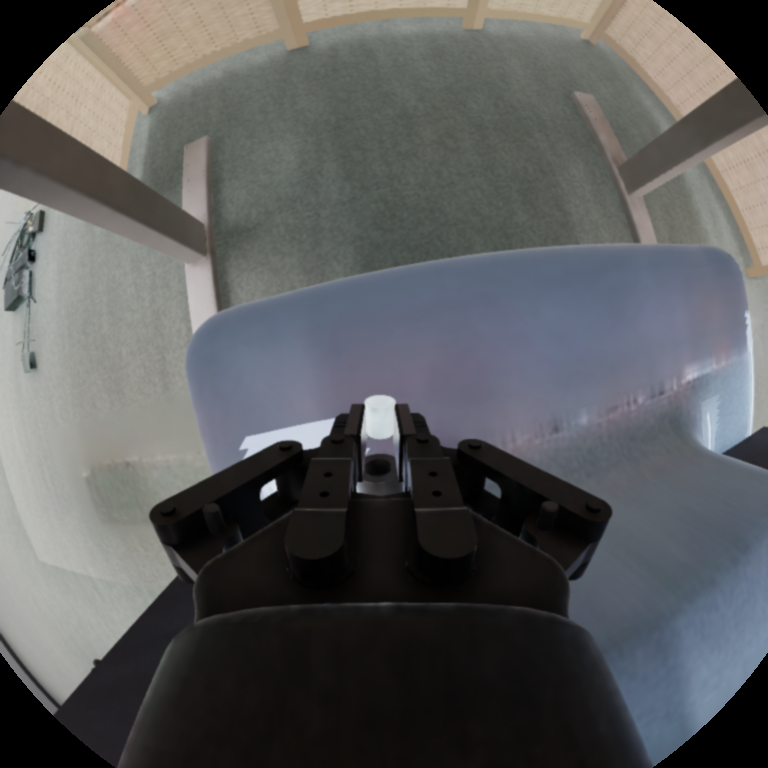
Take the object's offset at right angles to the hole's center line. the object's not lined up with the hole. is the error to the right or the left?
to the right

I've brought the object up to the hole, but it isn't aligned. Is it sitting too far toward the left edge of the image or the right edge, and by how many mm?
The right edge, 3 mm

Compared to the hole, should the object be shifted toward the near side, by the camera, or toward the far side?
Toward the far side, 4 mm.

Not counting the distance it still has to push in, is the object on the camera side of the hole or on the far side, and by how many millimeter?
On the camera side, 4 mm.

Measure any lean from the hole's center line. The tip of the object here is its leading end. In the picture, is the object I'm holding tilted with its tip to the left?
Yes
